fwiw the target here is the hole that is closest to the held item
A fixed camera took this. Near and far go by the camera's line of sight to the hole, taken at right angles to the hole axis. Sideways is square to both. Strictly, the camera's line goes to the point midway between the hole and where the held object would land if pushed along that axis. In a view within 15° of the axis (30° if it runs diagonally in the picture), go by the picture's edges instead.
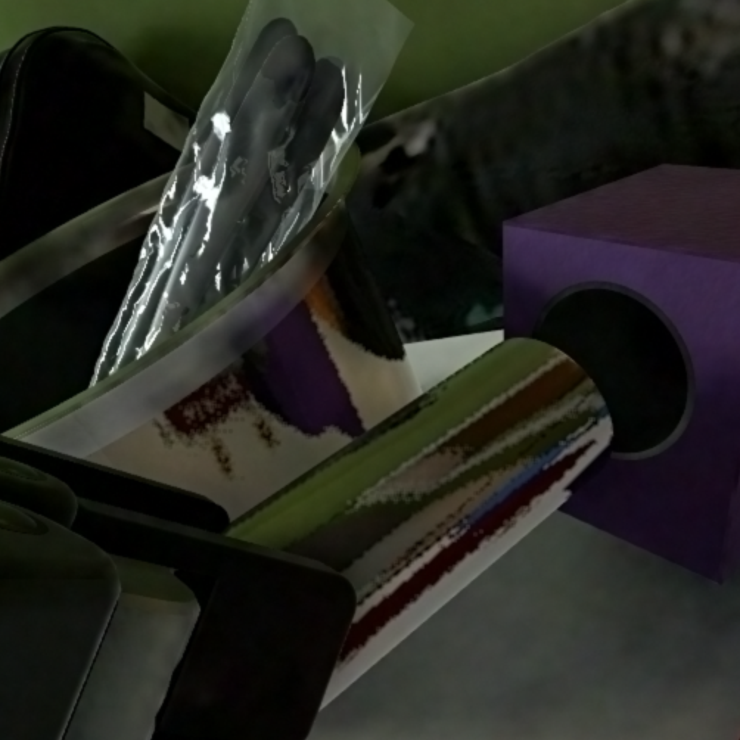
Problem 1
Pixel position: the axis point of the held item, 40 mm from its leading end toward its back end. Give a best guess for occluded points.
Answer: [376, 536]
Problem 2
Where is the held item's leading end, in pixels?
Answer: [544, 410]
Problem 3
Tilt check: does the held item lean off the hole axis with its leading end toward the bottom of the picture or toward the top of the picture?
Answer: up
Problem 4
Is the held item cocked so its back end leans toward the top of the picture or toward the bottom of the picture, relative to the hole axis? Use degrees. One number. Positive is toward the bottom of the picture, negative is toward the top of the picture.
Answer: 6
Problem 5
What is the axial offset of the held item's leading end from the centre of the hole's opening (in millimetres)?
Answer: 18 mm
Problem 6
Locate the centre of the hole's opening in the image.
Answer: [605, 373]
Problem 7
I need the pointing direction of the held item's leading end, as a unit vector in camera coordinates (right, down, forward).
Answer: [0.75, -0.50, 0.45]
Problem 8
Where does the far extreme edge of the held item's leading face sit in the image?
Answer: [501, 433]
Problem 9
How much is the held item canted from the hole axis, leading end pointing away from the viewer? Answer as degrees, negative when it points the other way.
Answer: -5
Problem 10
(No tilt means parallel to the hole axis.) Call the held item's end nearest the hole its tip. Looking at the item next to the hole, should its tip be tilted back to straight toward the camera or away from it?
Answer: Its tip should be tilted back away from the camera.
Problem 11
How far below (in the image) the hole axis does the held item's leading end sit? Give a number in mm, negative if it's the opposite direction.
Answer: 0
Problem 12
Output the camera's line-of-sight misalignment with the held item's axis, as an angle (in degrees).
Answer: 51 deg
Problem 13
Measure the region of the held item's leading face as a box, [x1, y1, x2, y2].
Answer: [482, 336, 614, 479]
